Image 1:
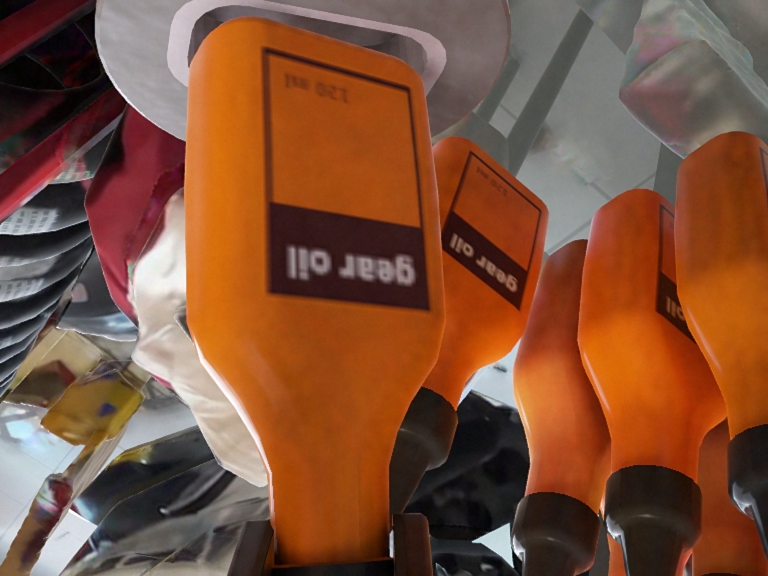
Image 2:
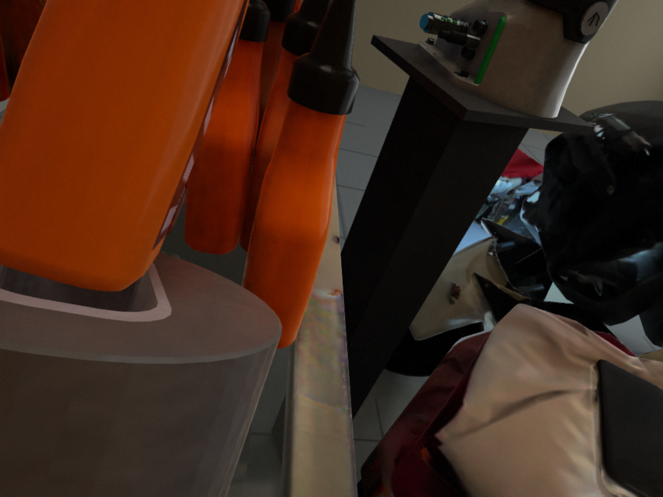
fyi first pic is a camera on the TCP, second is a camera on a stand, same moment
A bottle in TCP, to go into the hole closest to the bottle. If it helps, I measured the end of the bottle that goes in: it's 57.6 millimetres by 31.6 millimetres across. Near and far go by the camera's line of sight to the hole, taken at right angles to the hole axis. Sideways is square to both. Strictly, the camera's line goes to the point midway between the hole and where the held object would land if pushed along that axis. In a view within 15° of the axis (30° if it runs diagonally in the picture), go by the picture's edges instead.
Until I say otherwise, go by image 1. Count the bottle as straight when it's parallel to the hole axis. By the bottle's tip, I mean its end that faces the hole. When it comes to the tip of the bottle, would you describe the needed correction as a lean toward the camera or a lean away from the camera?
Away
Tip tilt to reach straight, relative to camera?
3° away from the camera.
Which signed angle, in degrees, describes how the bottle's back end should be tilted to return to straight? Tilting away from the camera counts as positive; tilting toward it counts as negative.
-3°
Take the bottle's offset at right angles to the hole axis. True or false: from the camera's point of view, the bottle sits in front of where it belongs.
True
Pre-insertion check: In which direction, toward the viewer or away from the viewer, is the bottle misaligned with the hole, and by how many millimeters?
Toward the viewer, 1 mm
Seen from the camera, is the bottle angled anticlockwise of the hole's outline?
No
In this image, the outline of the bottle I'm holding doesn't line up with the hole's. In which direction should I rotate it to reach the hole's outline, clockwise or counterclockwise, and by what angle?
Counterclockwise, 11°.
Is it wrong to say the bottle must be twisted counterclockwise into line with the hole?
No
